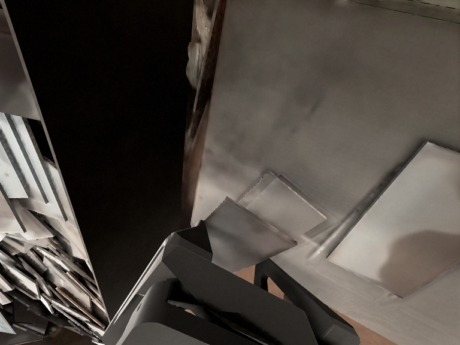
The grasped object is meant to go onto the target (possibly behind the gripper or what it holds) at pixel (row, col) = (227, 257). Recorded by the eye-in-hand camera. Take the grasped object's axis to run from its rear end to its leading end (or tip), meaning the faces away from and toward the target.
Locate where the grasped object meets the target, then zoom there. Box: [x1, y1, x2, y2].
[40, 50, 320, 330]
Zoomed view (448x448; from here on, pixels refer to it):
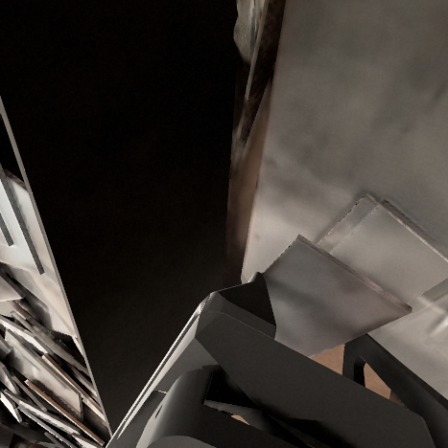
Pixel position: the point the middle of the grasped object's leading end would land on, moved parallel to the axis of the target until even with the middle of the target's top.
(318, 274)
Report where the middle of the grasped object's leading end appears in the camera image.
(295, 314)
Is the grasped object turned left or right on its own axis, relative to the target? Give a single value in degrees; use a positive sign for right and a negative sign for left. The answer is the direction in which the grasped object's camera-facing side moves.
2
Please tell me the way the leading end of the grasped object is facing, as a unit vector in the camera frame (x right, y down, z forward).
[0.30, -0.60, 0.74]
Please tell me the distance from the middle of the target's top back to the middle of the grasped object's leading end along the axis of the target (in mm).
34.1
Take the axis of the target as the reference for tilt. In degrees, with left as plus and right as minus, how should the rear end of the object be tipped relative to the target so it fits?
+9°
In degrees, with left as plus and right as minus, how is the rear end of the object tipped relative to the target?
-9°
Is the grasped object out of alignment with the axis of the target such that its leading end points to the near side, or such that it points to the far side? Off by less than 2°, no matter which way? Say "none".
Near side
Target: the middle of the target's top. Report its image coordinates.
(347, 284)
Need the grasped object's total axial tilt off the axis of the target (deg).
12
